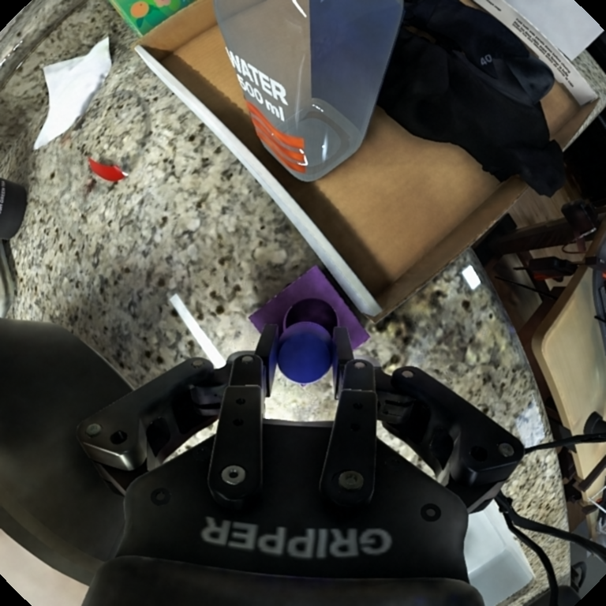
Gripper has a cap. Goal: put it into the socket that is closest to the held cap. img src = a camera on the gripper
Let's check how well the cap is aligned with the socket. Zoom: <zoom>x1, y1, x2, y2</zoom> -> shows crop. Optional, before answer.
<zoom>220, 250, 400, 430</zoom>
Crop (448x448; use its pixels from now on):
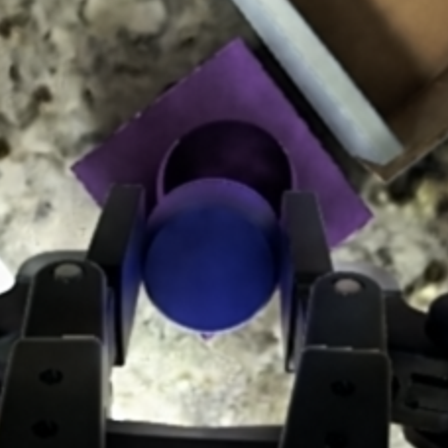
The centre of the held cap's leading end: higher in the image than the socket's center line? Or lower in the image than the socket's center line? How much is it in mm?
Lower, 12.2 mm
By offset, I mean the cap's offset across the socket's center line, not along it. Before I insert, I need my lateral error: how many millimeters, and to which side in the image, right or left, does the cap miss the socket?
3.1 mm, left
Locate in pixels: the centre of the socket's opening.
(226, 189)
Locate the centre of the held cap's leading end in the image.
(212, 247)
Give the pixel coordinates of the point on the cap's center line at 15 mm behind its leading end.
(210, 263)
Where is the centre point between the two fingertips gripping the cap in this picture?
(211, 226)
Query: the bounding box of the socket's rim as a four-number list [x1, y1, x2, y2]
[157, 119, 297, 257]
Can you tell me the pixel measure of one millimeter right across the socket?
4.3
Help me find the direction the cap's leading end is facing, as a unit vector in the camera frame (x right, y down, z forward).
[0.04, -0.06, 1.00]
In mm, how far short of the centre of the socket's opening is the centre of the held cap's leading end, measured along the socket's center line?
Can't tell exactly from nearly end-on: probably 4 to 21 mm. A side view would settle it.
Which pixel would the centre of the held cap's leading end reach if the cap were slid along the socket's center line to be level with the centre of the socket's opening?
(213, 240)
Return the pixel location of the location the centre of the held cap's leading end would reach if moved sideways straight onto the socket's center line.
(226, 193)
